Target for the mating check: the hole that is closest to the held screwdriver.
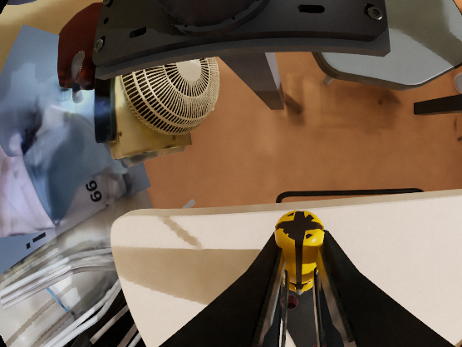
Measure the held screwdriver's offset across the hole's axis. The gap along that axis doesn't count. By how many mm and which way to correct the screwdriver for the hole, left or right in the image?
5.7 mm left
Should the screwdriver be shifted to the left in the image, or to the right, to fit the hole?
It should be shifted to the left.
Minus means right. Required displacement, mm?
5.7 mm
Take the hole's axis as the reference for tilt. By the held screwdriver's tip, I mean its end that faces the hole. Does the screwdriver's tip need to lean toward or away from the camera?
It needs to lean toward the camera.
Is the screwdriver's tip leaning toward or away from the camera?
It's leaning away from the camera.
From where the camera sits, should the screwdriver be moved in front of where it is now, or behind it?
in front
